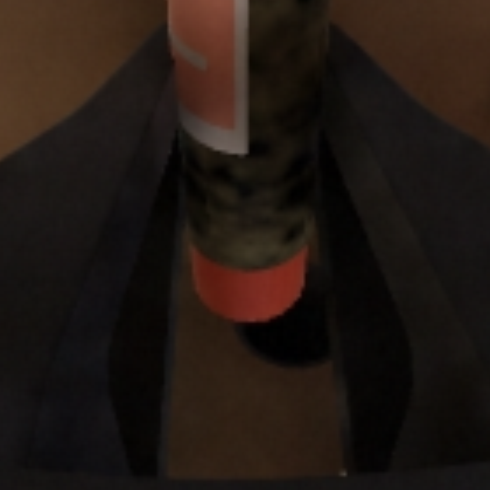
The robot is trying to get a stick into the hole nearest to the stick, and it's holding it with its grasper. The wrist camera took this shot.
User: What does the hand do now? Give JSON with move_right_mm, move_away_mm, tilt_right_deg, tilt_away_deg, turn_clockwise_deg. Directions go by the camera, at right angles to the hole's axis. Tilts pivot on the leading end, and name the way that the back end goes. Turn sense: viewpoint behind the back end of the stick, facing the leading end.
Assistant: {"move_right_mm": 7.9, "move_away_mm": 6.0, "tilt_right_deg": 0, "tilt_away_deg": -4, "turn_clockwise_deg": 0}
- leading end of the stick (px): (249, 279)
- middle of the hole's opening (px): (295, 313)
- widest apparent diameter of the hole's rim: 115 px
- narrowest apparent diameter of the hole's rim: 97 px
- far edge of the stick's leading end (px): (251, 237)
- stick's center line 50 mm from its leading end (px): (249, 31)
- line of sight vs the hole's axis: 28.2°
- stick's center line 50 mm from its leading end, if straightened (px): (249, 51)
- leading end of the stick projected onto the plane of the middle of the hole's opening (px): (249, 340)
